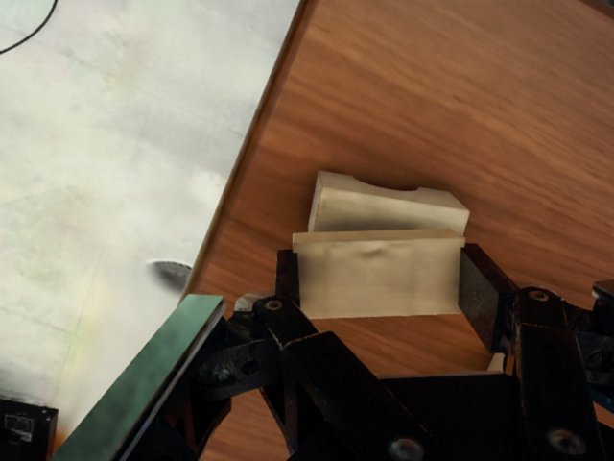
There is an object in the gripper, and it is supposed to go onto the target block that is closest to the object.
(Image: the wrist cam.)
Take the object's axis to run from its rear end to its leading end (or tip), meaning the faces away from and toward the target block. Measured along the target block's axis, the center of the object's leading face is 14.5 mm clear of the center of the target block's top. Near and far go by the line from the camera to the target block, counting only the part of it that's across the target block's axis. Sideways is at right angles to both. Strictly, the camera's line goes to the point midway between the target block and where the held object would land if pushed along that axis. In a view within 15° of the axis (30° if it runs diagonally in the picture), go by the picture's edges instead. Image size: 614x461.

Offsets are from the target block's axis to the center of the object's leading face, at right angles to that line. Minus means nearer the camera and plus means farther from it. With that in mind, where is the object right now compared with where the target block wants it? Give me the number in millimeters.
+4.3 mm
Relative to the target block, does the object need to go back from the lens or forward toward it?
Forward toward the lens, 4.3 mm.
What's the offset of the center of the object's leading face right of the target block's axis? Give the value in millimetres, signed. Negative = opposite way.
-11.5
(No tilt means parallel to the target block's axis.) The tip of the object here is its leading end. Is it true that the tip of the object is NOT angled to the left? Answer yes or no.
no
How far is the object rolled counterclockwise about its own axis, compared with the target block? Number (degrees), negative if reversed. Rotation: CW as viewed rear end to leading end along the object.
11.0
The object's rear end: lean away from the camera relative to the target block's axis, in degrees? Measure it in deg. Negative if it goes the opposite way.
-8.0
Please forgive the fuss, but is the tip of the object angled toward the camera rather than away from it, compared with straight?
No
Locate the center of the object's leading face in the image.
x=372, y=266
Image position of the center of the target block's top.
x=389, y=231
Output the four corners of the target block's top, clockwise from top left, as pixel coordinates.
x=320, y=186, x=472, y=210, x=452, y=274, x=308, y=252
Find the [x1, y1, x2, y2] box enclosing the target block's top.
[308, 186, 472, 274]
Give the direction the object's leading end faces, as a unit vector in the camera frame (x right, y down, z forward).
[-0.03, -0.21, 0.98]
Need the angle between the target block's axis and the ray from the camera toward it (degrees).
23.7°
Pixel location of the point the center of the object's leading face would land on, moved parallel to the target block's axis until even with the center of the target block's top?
x=366, y=251
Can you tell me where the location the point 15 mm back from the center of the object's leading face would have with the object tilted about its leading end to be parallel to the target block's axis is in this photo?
x=378, y=284
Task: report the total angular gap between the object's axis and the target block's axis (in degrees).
8.9°
